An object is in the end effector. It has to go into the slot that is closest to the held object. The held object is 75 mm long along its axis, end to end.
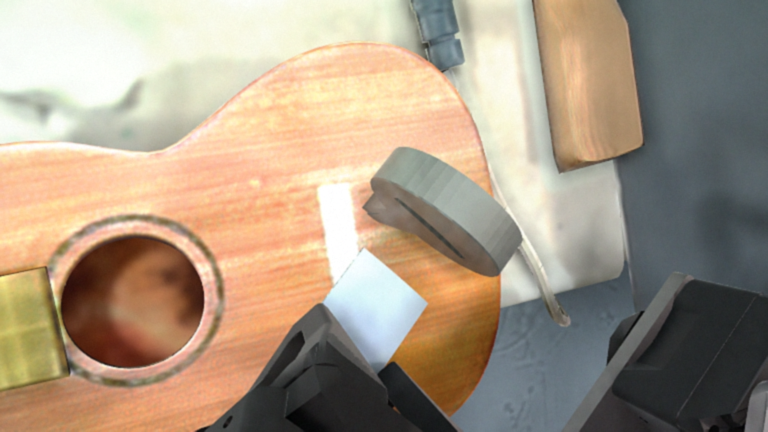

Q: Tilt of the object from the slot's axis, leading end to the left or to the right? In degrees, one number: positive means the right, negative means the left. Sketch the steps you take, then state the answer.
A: Leading end at (396, 276)
20 mm back along its center line: (364, 320)
If it were straight, that would be at (363, 319)
The difference has a component of 0.9 px to the right
At about 2.76 px/mm, that's 0.9 / 2.76 = 0.3 mm
Its tail end leans asin(0.3 / 20) = 1° that way, so its leading end points to the left
So: -1
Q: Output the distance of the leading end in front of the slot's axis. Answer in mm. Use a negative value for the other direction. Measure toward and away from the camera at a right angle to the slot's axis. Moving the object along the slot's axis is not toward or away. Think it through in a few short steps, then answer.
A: Leading end at (396, 276), slot at (432, 229)
Gap along the axis ≈ 23.5 mm
Pushed straight in, it lands at (433, 226)
Its miss has a component of 3.4 px toward the viewer
Scale that way ≈ 0.55 px/mm
Offset = 3.4 / 0.55 = 6.2 mm
So: +6.2
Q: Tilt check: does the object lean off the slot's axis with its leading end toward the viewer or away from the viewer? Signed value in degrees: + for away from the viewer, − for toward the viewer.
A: +4
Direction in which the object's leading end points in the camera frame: [0.58, -0.77, 0.25]
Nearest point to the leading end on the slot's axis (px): (395, 277)
